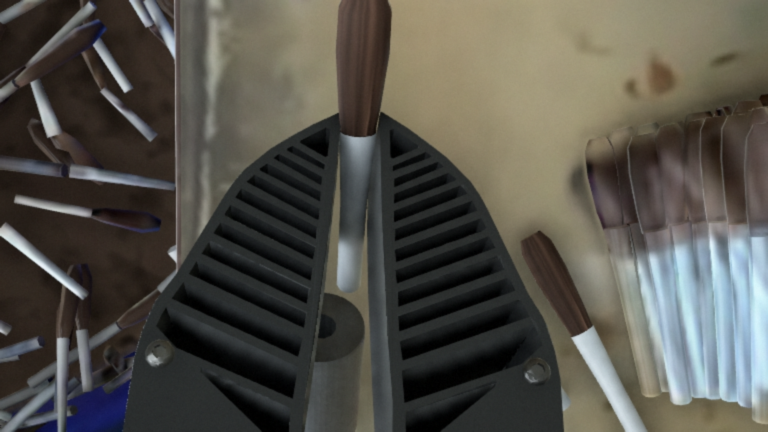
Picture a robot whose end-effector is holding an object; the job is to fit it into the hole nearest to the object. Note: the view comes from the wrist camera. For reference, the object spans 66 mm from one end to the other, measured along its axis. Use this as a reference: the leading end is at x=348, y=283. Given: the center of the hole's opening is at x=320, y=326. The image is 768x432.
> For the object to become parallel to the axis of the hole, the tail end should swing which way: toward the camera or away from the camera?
Away
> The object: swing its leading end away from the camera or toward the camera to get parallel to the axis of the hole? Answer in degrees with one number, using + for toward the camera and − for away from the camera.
4
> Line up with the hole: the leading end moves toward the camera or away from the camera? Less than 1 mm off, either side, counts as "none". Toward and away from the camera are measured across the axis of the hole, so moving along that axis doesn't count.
Toward
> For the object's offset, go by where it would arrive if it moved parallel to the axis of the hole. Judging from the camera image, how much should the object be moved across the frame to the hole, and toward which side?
4.9 mm toward the left
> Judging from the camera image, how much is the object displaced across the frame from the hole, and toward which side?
4.9 mm toward the right
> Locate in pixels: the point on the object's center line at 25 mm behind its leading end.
x=353, y=195
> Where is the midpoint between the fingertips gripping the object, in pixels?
x=355, y=163
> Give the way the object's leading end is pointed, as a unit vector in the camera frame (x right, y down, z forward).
[-0.06, 0.66, 0.75]
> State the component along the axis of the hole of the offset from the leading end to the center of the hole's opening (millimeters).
2.6
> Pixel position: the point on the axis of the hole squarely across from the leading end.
x=320, y=317
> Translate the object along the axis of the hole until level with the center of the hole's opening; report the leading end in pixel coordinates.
x=348, y=292
